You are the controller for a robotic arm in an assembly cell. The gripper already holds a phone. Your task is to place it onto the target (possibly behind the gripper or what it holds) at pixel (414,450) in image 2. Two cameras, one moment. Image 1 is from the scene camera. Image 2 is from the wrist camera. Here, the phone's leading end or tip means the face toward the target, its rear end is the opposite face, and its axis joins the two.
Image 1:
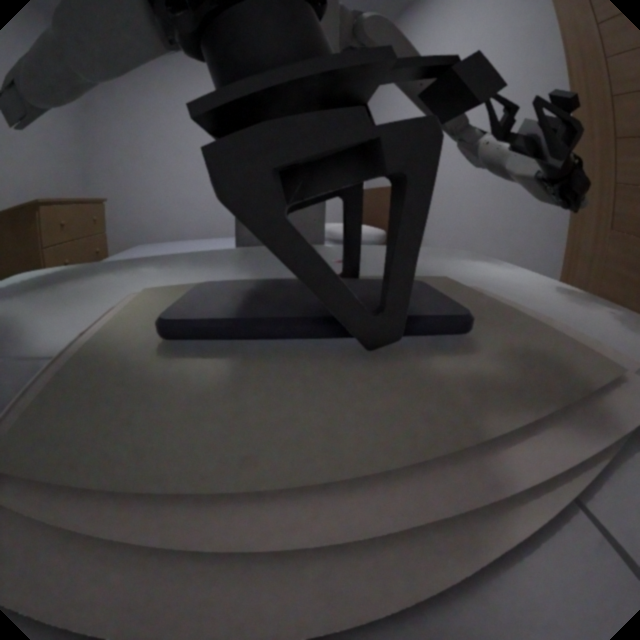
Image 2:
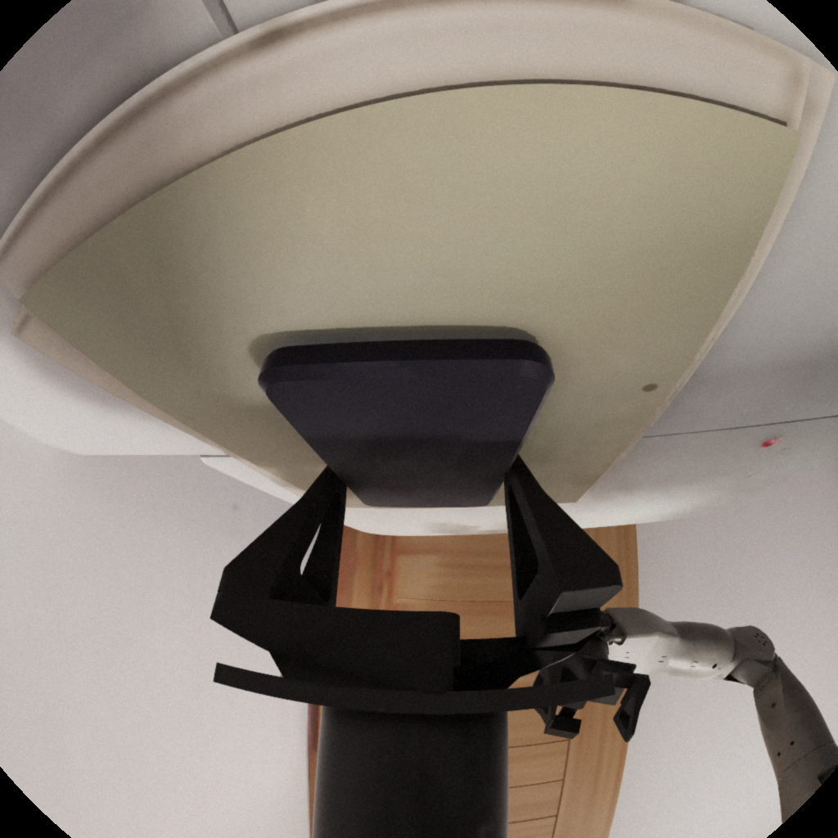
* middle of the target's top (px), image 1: [342, 320]
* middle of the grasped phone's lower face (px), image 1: [315, 311]
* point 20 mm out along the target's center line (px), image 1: [344, 279]
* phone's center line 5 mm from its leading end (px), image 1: [315, 302]
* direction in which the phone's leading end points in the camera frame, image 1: [-0.01, 0.94, 0.35]
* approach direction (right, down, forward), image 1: [-0.03, 0.93, 0.36]
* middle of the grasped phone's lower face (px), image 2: [418, 448]
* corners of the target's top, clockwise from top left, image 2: [15, 303], [806, 135], [576, 502], [338, 507]
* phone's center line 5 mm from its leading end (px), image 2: [418, 460]
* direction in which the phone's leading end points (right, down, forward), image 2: [0.02, -0.91, 0.42]
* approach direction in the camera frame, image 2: [0.03, -0.91, 0.41]
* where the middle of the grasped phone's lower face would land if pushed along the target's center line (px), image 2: [419, 440]
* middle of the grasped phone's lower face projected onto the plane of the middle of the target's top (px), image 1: [315, 318]

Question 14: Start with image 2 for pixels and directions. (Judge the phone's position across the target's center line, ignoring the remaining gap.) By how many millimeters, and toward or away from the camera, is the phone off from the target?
13 mm toward the camera.

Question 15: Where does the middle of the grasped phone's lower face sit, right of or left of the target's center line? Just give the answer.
right

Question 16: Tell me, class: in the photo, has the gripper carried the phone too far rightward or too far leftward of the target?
It has carried it too far rightward.

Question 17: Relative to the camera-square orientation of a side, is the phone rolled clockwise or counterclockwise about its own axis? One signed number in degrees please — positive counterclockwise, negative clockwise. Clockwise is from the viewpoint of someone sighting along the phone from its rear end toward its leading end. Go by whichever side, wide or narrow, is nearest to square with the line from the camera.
4

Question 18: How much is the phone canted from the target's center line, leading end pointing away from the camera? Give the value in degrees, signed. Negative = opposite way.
1

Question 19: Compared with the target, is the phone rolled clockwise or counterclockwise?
clockwise

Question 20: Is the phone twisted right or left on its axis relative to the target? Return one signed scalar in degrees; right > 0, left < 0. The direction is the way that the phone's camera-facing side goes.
8
